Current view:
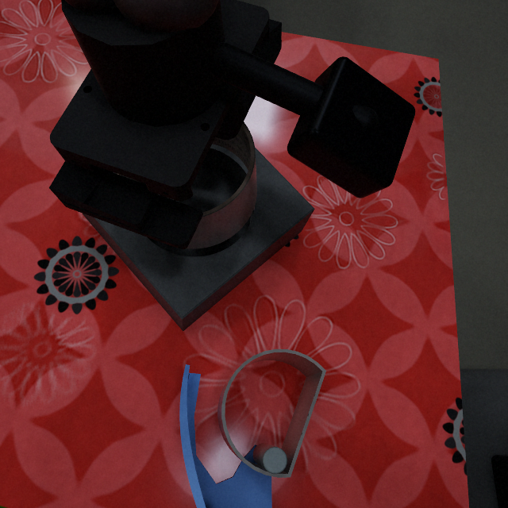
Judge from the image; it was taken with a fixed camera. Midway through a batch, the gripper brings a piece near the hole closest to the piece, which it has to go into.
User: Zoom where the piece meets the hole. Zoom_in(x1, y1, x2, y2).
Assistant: zoom_in(60, 100, 300, 340)
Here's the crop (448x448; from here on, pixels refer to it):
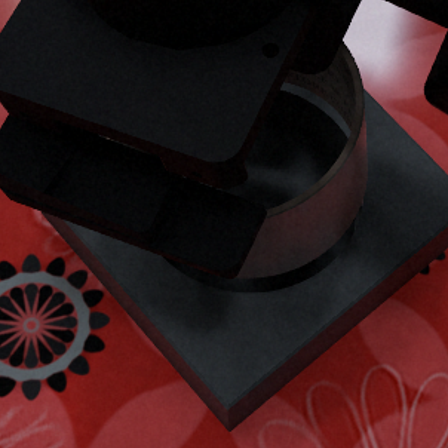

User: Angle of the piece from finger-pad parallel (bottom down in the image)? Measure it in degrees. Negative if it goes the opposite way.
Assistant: 0

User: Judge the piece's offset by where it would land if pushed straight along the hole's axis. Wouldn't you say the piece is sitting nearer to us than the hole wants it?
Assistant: No

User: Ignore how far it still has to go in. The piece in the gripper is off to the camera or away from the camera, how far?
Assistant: Away from the camera, 1.2 mm.

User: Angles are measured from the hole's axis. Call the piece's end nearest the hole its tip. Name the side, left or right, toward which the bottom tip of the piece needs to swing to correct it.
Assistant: left

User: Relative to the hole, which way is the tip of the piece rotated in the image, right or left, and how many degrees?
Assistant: Right, 9 degrees

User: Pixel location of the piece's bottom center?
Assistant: (253, 171)

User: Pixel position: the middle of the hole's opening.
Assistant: (250, 184)

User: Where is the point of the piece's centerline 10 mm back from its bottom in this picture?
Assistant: (249, 157)

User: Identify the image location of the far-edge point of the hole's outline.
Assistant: (252, 84)

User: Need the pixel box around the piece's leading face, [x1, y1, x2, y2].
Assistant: [139, 73, 367, 278]

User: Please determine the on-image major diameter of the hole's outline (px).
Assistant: 230 px

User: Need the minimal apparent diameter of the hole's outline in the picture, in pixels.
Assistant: 207 px

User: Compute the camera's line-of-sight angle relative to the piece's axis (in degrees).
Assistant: 29 degrees

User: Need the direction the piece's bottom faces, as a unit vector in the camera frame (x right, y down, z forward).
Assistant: [0.03, 0.34, 0.94]

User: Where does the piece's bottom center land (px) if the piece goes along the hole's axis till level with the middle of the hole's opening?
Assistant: (253, 181)

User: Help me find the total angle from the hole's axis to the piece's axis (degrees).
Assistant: 9 degrees
